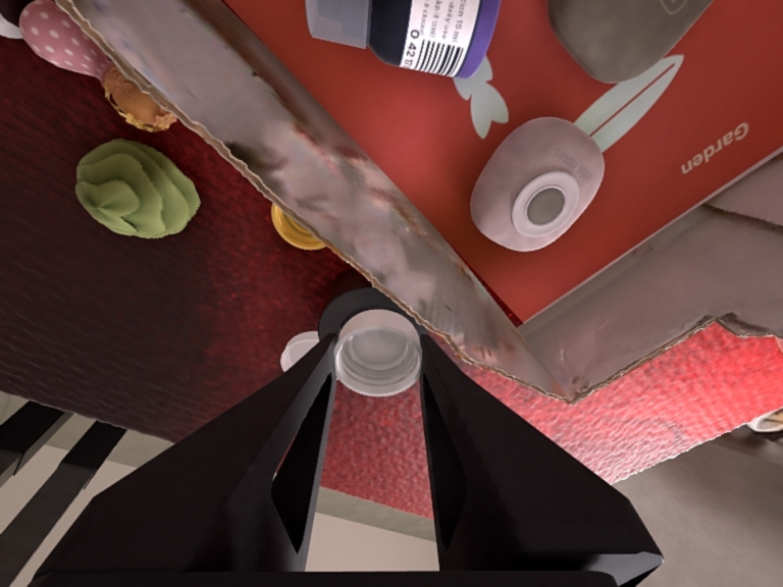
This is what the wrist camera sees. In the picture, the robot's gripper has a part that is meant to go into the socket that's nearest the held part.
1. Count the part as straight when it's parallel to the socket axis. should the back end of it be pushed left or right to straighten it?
right
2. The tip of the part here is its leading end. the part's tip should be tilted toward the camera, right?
yes
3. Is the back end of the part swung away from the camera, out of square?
No
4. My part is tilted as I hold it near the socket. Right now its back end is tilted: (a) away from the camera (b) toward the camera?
b
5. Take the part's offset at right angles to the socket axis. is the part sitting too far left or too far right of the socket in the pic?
too far right
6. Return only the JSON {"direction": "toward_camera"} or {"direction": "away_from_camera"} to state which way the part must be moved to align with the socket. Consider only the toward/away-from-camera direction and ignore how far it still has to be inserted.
{"direction": "away_from_camera"}
